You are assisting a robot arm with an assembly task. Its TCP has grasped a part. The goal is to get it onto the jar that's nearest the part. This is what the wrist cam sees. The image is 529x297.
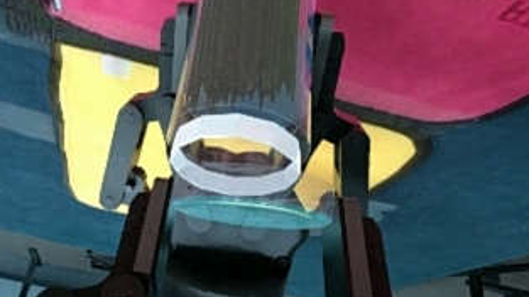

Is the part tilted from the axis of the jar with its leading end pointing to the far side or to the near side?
near side
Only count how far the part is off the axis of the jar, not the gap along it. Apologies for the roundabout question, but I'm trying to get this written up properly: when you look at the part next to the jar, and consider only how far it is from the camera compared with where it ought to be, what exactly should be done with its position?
Move it farther from the camera
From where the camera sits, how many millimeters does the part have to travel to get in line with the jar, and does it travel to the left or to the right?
7.4 mm, to the left
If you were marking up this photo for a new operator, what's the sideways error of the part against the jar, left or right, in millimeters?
Right, 7.4 mm
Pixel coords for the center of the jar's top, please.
(233, 169)
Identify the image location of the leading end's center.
(252, 183)
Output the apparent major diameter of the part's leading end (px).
159 px
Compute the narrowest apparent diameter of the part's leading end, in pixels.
34 px
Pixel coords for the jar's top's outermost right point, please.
(298, 176)
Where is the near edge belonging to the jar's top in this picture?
(235, 134)
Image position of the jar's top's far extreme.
(231, 195)
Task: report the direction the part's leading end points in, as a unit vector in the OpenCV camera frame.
[0.13, -0.97, 0.20]
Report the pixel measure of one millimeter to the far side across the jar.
1.3
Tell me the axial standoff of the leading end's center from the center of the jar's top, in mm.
7.1 mm
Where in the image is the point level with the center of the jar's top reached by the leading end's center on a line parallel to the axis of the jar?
(254, 165)
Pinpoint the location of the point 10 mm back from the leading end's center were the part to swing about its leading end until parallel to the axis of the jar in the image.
(249, 209)
